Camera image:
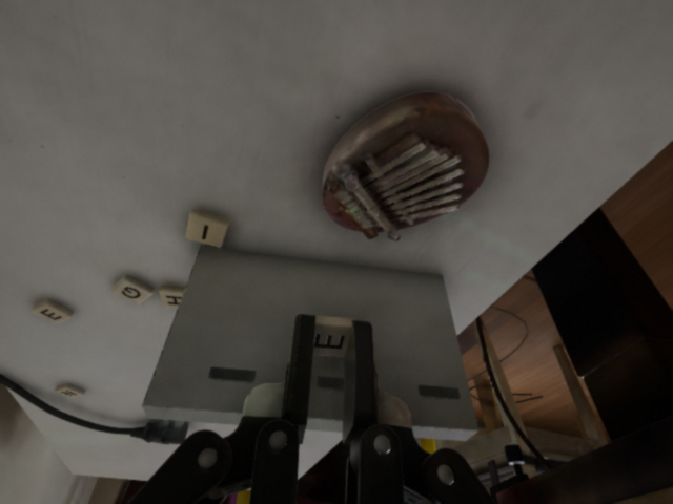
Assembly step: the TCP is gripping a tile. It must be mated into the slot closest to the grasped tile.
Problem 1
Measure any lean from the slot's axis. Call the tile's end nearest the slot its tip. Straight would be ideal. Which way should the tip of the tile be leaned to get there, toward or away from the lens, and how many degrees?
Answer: Away from the lens, 7.3°
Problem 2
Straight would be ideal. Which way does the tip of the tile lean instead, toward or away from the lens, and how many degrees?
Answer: Toward the lens, 7.3°
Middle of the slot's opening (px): [338, 383]
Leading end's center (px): [325, 351]
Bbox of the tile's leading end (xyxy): [301, 345, 348, 358]
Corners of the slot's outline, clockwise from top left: [317, 376], [360, 379], [360, 391], [316, 387]
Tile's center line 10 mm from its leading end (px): [328, 336]
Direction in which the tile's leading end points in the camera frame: [-0.15, 0.77, 0.62]
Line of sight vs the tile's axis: 36.4°
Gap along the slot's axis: 24.2 mm
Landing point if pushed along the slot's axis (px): [317, 377]
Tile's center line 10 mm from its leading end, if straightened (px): [328, 339]
